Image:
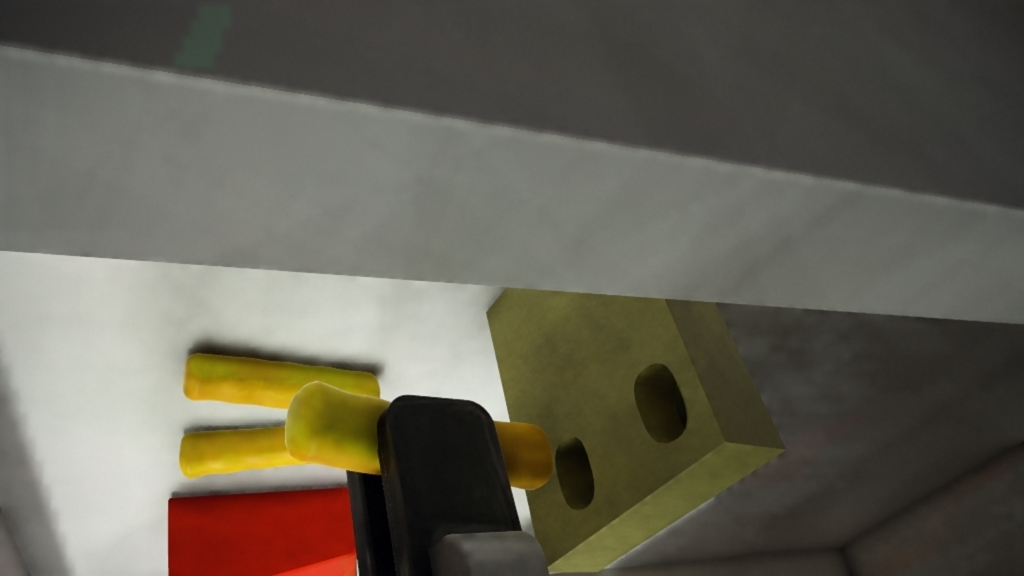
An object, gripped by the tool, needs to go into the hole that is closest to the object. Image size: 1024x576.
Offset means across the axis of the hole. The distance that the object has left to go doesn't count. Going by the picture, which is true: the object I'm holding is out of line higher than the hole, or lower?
higher
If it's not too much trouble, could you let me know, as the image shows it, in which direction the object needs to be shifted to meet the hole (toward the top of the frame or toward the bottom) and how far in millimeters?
Toward the bottom of the frame, 3 mm
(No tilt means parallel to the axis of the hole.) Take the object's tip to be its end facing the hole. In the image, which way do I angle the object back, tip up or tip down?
Tip up
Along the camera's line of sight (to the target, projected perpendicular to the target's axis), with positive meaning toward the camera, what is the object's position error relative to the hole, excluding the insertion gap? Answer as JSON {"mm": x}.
{"mm": 3}
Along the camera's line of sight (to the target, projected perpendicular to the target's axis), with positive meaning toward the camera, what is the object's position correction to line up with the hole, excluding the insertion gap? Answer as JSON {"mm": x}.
{"mm": -3}
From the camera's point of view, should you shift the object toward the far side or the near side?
The far side
